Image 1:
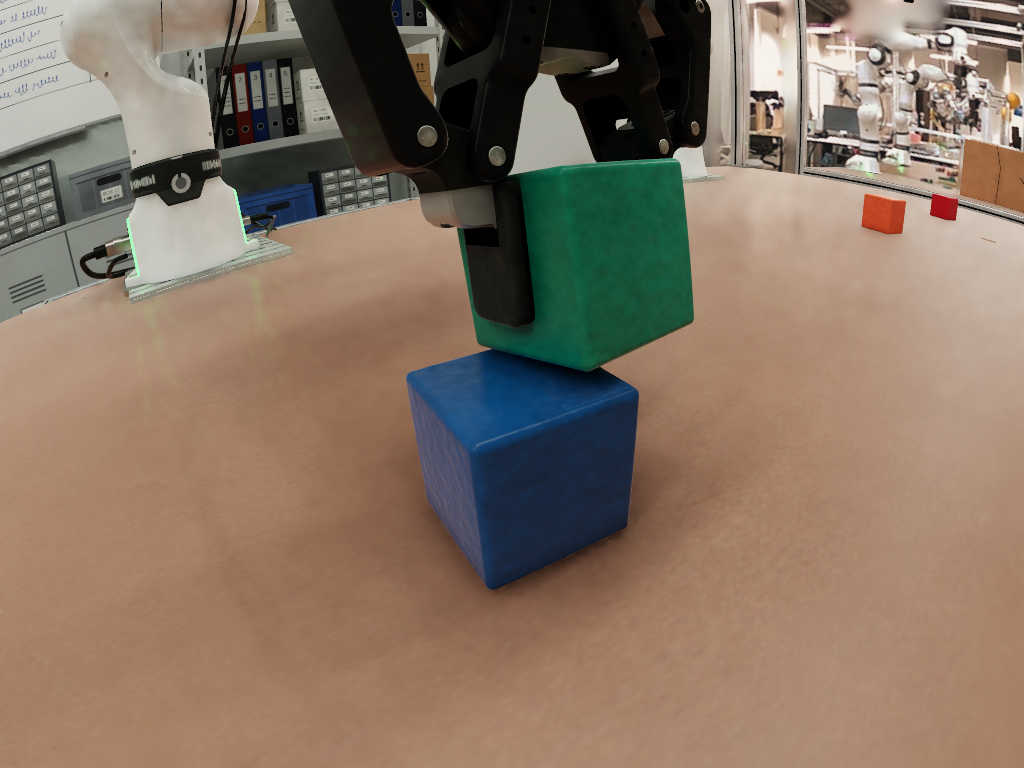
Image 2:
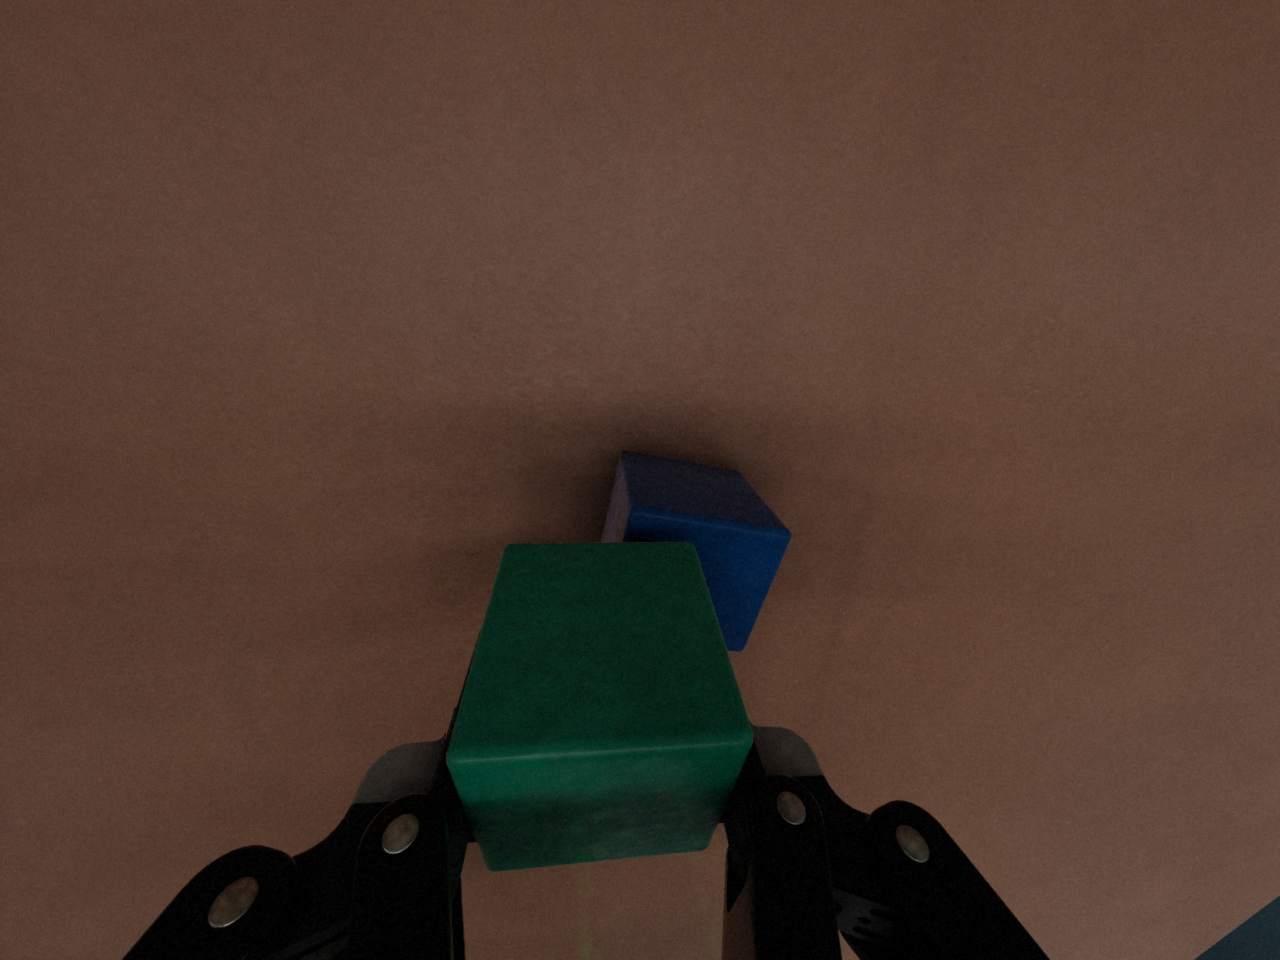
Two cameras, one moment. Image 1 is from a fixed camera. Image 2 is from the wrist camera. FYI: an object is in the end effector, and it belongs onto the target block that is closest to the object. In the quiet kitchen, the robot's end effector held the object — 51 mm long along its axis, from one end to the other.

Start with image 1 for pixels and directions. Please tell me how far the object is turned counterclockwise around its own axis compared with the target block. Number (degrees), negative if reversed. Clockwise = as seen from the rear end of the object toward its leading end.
10
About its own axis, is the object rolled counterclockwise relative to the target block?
yes
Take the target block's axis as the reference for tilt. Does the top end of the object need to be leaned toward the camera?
Yes
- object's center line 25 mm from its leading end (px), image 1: (575, 255)
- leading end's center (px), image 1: (585, 335)
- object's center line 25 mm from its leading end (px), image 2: (601, 686)
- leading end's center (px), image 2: (600, 604)
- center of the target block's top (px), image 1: (516, 378)
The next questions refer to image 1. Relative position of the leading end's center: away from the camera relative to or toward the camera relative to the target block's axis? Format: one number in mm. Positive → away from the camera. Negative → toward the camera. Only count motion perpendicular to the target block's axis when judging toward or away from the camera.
20.3
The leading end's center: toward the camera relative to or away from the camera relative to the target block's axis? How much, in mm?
away, 20.3 mm
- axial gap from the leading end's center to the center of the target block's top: 4.2 mm
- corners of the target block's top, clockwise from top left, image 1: (403, 370), (545, 332), (642, 388), (472, 448)
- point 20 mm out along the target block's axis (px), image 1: (512, 310)
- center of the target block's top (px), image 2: (694, 589)
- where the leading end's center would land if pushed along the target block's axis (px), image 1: (585, 347)
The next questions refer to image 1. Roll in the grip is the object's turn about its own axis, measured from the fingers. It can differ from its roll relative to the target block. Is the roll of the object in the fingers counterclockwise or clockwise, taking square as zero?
counterclockwise
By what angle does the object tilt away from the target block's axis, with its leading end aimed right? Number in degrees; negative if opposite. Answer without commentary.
6
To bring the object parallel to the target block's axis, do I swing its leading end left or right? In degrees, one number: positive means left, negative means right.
6
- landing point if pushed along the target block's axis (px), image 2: (600, 594)
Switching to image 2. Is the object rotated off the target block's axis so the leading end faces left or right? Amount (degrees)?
right, 1°
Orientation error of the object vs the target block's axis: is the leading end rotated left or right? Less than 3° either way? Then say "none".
none
